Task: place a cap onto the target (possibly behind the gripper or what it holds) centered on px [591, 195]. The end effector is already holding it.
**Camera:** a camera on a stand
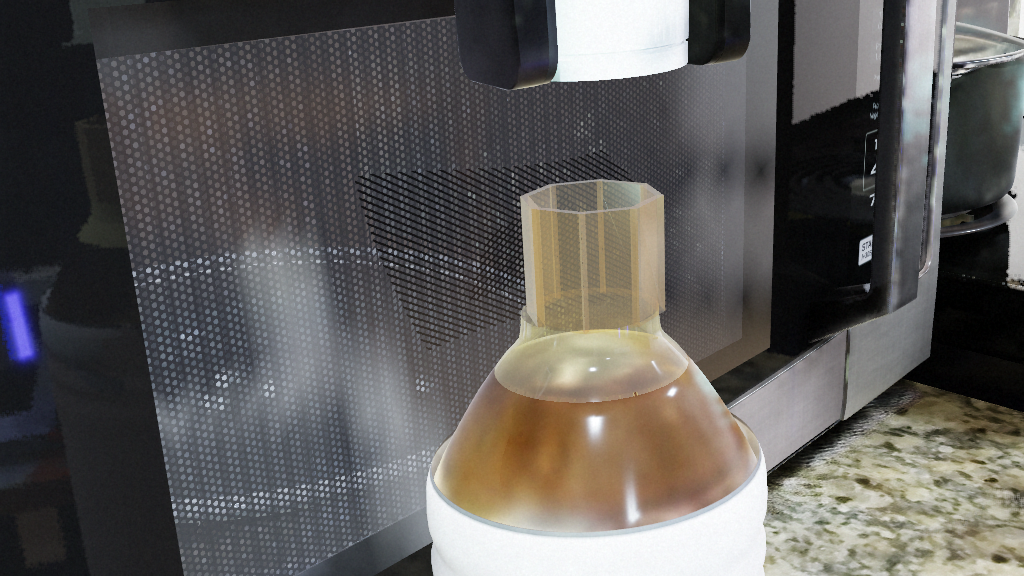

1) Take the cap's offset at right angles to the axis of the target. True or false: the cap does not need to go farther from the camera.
False
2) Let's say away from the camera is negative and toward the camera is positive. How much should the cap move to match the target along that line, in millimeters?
-3.0 mm
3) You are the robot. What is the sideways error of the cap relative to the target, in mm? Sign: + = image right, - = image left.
+1.4 mm
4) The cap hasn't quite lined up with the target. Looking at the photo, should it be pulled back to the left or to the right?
It should be pulled back to the left.
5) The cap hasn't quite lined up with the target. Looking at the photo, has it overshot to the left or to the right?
It has overshot to the right.
